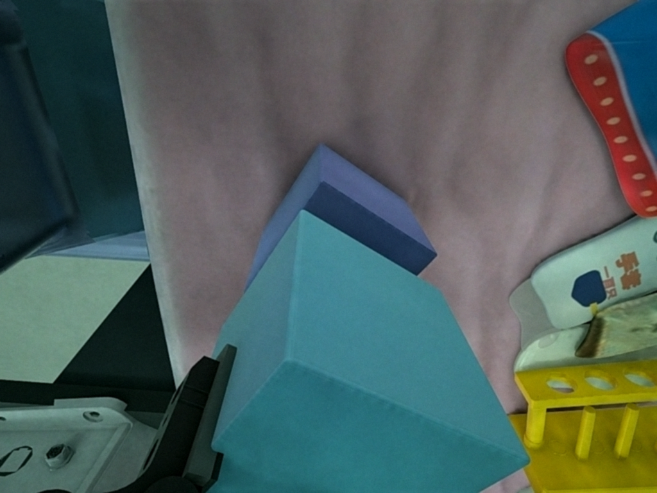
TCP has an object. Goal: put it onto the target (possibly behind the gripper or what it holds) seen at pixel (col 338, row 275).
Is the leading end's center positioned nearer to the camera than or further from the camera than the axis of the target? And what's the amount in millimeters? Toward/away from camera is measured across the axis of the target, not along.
Further, 4.9 mm
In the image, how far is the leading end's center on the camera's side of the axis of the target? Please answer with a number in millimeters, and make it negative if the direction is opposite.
-4.9
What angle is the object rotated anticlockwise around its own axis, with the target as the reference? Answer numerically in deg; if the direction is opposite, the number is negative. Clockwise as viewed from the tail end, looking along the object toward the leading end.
0
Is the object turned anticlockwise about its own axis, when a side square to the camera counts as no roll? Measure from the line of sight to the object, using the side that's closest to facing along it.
No
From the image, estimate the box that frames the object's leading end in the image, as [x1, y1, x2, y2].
[221, 207, 440, 380]
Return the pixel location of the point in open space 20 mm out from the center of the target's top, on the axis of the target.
[340, 302]
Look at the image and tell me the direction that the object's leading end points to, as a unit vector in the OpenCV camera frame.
[-0.03, -0.50, 0.86]
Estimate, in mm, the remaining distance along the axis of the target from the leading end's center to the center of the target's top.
17.9 mm
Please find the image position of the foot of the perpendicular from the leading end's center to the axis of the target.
[340, 299]
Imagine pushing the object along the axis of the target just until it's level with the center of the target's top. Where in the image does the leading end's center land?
[327, 284]
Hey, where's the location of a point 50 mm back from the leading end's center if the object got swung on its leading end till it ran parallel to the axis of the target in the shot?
[332, 416]
